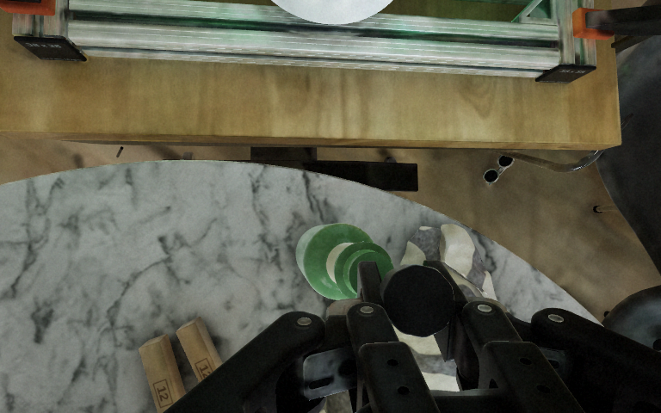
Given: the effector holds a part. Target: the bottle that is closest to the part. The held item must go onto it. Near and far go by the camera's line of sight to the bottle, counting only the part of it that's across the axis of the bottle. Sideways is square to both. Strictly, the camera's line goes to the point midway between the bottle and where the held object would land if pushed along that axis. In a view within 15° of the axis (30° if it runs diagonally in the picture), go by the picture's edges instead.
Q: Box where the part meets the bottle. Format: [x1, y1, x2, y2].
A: [310, 200, 480, 370]
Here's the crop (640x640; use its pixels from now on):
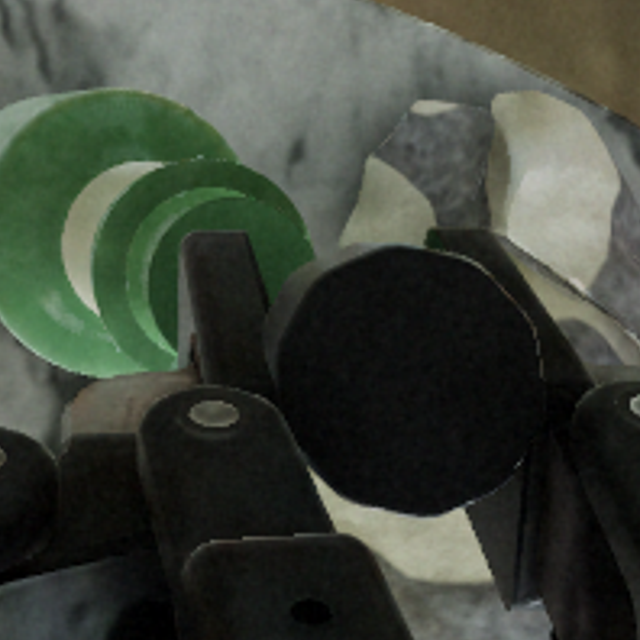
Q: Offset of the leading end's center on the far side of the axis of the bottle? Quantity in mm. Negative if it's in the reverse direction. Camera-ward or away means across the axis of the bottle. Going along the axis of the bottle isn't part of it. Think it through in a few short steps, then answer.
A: Leading end at (376, 365), bottle at (234, 285)
Gap along the axis ≈ 32.8 mm
Pushed straight on, it lands at (283, 319)
Its miss has a component of 58.0 px further from the camera
Scale that way ≈ 8.65 px/mm
Offset = 58.0 / 8.65 = 6.7 mm
Final answer: 6.7
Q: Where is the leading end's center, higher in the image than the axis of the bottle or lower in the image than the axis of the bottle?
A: lower
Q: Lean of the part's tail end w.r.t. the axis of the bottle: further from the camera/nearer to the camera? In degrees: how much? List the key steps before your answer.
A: Leading end at (376, 365)
10 mm back along its center line: (398, 377)
If it were straight, that would be at (414, 383)
The difference has a component of 16.5 px nearer to the camera
At about 11.29 px/mm, that's 16.5 / 11.29 = 1.5 mm
Its tail end leans asin(1.5 / 10) = 9° that way, so its leading end points further from the camera
Final answer: 9° nearer
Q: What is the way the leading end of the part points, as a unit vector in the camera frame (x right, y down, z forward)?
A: [0.01, 0.11, 0.99]
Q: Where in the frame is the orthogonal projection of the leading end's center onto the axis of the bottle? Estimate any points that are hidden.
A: (317, 323)
